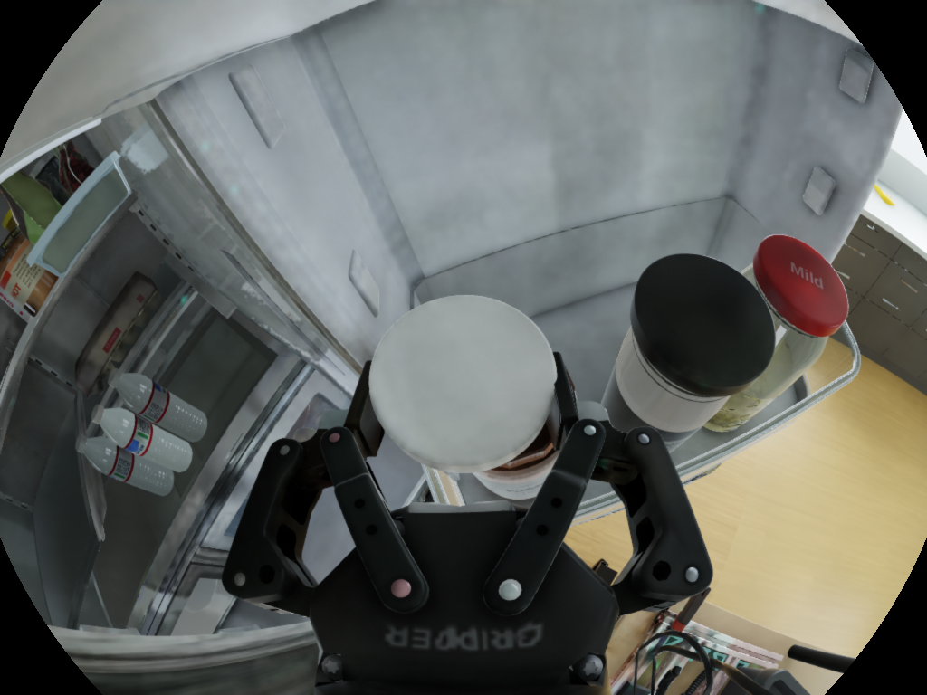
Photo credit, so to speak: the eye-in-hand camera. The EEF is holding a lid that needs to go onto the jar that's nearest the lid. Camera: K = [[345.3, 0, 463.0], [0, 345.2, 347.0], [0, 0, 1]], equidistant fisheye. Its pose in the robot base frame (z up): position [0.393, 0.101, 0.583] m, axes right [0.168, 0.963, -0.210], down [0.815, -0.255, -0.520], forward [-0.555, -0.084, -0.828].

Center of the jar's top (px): (505, 394)
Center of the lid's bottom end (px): (463, 385)
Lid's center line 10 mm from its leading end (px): (462, 375)
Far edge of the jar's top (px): (483, 340)
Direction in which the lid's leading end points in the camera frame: [0.05, 0.50, 0.86]
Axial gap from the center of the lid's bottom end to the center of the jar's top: 22.8 mm
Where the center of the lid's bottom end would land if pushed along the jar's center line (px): (473, 406)
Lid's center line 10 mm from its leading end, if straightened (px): (458, 375)

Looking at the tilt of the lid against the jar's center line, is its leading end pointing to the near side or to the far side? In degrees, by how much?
5° to the far side

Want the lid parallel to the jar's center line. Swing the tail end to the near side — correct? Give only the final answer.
No

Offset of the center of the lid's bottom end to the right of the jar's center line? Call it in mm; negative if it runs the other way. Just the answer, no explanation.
-16.1

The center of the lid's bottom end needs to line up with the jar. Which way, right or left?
Right

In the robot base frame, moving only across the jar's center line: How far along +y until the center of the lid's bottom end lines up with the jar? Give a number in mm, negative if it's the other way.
16.0

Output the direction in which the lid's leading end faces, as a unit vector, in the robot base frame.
[-0.06, -0.15, -0.99]

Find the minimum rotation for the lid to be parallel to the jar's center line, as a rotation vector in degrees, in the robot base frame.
[9, -3, 0]

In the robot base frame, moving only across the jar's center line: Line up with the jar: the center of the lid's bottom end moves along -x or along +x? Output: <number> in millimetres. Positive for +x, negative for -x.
-2.1

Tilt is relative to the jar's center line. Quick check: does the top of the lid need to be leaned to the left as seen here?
Yes.

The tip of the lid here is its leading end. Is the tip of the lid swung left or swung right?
It's swung left.
